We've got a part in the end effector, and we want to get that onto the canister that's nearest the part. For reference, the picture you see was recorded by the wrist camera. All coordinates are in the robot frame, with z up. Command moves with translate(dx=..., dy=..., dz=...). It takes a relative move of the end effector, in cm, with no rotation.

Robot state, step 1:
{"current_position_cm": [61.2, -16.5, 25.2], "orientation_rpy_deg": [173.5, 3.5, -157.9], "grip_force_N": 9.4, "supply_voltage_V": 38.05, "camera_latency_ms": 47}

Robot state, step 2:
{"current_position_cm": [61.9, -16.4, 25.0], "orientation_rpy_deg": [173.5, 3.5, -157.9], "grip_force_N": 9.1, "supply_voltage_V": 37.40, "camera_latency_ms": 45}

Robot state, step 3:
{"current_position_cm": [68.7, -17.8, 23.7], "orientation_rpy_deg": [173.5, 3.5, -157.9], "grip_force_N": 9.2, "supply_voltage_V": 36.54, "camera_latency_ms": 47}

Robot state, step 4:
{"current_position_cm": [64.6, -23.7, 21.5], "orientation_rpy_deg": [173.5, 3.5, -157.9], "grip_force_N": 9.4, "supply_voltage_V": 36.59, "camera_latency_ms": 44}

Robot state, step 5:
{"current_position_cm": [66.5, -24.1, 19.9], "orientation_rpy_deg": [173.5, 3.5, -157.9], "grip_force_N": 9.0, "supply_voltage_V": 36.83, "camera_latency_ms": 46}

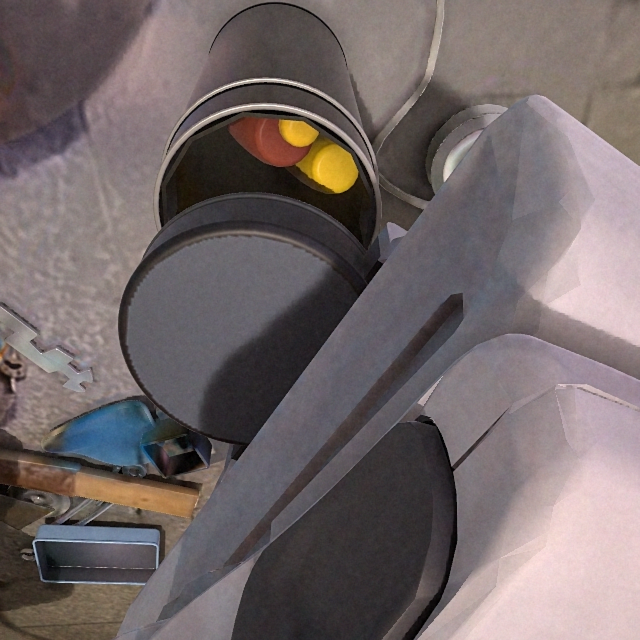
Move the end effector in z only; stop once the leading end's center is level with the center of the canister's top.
translate(dx=0.0, dy=0.0, dz=-2.7)

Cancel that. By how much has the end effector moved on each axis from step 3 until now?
[-2.2, -6.3, -3.8]

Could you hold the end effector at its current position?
translate(dx=0.0, dy=0.0, dz=0.0)
